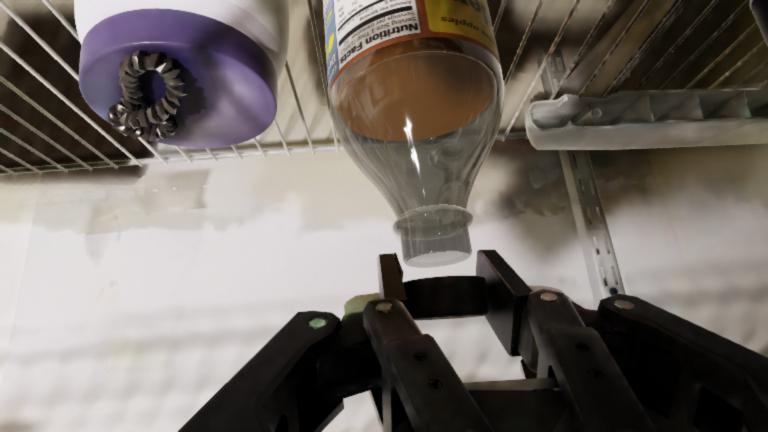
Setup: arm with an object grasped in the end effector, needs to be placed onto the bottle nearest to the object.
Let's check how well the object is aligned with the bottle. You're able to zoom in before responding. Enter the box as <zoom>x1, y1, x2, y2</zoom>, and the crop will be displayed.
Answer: <zoom>350, 210, 490, 350</zoom>
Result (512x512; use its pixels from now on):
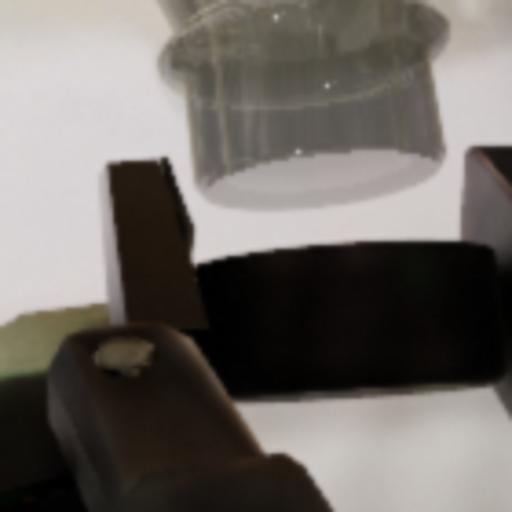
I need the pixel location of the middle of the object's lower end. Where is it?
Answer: (338, 261)
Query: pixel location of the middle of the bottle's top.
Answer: (319, 184)
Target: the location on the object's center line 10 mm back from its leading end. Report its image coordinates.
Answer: (347, 365)
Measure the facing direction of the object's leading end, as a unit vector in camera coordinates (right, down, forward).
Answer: [-0.06, -0.96, 0.26]
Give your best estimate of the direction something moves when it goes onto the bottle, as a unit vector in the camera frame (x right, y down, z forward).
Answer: [-0.08, -0.94, 0.33]
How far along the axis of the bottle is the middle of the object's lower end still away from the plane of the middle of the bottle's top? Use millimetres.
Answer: 7.0 mm
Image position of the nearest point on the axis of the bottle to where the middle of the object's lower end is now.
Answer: (328, 255)
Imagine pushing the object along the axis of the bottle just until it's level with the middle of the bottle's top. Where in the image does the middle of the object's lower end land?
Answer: (329, 191)
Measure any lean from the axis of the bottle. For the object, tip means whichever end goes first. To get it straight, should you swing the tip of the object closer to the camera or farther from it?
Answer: farther
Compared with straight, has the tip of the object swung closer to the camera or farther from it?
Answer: closer
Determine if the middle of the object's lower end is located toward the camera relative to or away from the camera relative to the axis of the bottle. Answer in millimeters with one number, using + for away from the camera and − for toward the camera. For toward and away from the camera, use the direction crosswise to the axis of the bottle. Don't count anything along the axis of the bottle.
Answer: 3.4
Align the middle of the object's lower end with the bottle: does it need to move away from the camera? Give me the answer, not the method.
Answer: No
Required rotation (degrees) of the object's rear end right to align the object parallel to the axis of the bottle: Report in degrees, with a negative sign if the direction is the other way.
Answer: 2
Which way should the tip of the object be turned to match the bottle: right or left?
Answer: Left
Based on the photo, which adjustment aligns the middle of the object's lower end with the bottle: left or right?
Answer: Left
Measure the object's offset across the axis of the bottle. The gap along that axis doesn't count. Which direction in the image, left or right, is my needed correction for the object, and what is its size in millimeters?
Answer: Left, 0.9 mm
